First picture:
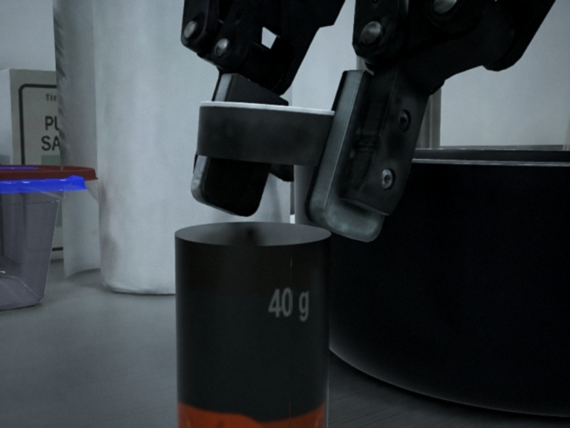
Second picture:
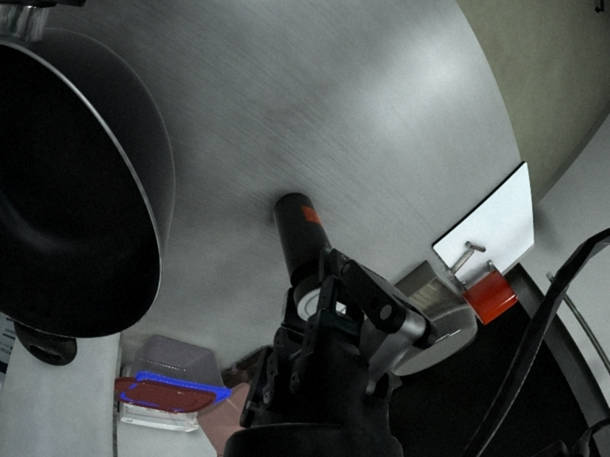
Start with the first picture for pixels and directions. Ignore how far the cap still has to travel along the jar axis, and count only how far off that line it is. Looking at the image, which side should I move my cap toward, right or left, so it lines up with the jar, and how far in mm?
Left, 5.8 mm
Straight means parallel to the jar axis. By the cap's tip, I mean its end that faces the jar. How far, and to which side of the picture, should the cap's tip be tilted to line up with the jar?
4° to the right
